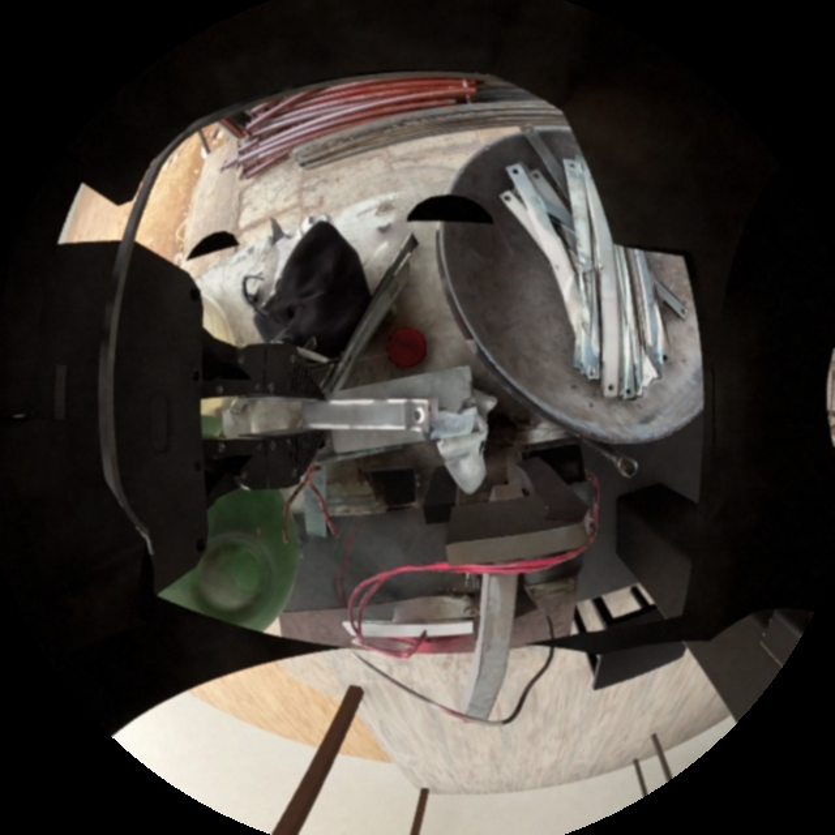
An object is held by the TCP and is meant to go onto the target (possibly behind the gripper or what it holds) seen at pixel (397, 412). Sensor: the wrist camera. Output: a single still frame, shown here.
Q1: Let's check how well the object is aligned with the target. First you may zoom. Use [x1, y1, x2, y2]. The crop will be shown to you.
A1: [220, 200, 560, 540]
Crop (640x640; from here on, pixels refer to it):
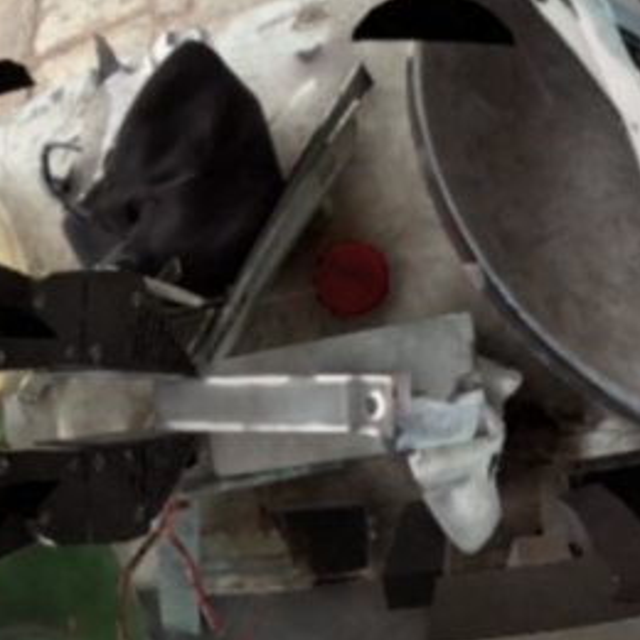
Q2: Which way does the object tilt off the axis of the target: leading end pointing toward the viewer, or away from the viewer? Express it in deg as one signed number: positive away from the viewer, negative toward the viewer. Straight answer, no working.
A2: 8.0
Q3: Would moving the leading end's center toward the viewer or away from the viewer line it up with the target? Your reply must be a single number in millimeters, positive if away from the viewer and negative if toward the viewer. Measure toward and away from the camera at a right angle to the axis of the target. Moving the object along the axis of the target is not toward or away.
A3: -11.8
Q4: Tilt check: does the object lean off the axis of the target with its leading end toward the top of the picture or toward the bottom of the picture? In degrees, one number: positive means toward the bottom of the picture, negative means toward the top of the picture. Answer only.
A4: -2.4
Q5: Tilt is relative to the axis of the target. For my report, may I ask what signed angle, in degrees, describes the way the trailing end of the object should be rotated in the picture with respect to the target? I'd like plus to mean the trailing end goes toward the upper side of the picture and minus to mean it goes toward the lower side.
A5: +2.4°
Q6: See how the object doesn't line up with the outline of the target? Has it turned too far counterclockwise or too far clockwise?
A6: clockwise
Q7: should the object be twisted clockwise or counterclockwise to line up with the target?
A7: counterclockwise
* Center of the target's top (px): (334, 399)
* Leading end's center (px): (300, 393)
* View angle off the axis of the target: 14.2 deg
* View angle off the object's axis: 9.5 deg
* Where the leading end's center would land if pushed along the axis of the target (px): (306, 392)
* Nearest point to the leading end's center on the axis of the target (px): (329, 400)
